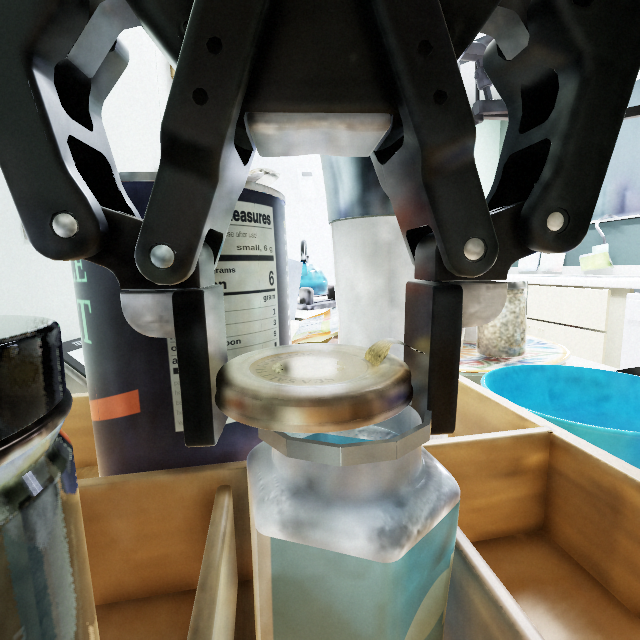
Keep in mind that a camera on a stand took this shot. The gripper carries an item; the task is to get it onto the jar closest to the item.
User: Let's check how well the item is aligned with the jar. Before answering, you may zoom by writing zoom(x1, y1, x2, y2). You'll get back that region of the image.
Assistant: zoom(110, 210, 470, 570)
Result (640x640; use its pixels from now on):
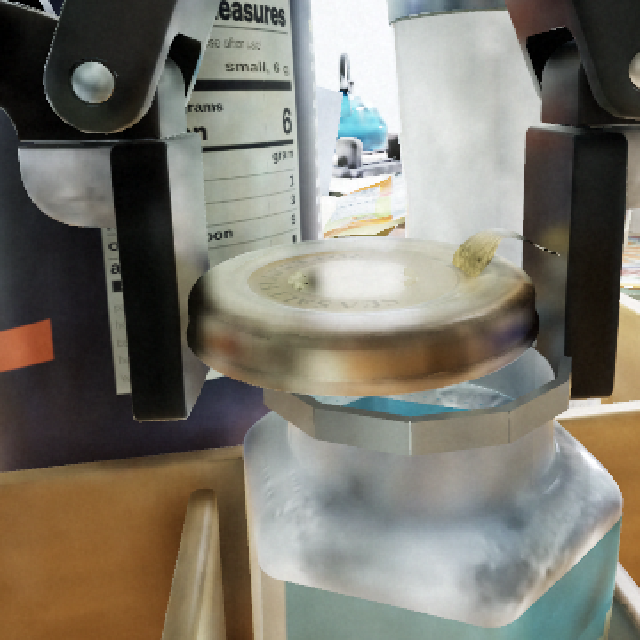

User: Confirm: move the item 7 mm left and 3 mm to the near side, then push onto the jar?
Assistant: No. That move goes the wrong way. Move the item 7 mm right and 3 mm to the near side. Then slide it straight on.

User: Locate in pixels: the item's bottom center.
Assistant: [363, 318]

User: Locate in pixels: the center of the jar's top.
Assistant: [414, 344]

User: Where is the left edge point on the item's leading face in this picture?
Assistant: [193, 319]

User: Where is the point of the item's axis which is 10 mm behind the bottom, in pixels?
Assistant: [361, 251]

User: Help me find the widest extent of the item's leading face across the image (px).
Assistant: 351

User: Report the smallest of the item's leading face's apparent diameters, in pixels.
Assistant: 127

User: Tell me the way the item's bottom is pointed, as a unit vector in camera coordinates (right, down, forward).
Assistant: [0.02, 0.99, 0.16]

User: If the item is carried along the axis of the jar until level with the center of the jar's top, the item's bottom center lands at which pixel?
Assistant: [363, 337]

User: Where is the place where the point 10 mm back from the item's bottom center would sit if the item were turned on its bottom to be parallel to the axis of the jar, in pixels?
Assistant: [361, 251]
